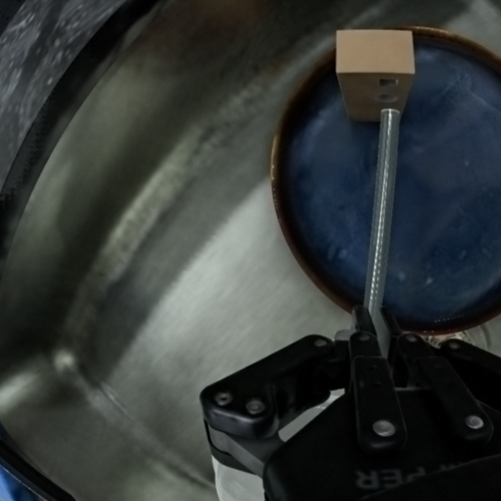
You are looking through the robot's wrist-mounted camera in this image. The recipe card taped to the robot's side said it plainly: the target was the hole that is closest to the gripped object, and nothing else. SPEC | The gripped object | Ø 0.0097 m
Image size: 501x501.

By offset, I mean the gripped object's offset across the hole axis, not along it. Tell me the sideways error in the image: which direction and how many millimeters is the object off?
Right, 2.0 mm
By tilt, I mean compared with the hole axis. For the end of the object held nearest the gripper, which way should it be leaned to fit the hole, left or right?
right
